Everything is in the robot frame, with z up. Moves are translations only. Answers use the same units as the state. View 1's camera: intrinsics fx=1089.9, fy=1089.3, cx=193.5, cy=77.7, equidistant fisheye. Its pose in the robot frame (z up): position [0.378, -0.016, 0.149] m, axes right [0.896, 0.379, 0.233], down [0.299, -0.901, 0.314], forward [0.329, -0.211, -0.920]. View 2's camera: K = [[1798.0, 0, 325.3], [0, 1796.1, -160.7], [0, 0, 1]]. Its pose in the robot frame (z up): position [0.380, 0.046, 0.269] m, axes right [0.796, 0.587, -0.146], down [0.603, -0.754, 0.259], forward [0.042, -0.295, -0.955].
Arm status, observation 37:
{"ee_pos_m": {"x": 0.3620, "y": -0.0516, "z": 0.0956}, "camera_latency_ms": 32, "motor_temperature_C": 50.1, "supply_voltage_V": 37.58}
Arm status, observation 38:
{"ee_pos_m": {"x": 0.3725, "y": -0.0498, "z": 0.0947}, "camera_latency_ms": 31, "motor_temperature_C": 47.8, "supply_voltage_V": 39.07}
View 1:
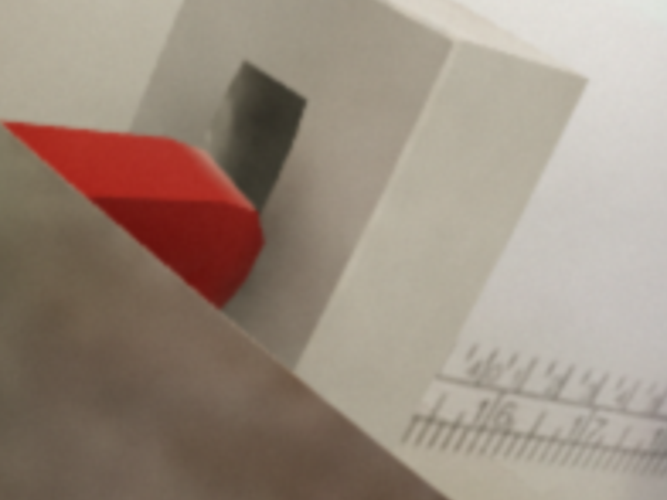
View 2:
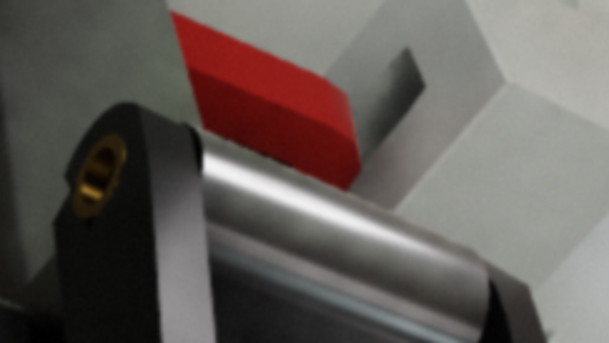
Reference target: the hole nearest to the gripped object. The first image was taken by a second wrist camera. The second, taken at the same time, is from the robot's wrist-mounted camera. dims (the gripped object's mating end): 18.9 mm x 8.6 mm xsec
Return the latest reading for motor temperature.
47.8 C

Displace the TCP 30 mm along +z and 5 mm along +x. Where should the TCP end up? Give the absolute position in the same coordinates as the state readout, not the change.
{"x": 0.3775, "y": -0.0498, "z": 0.1247}
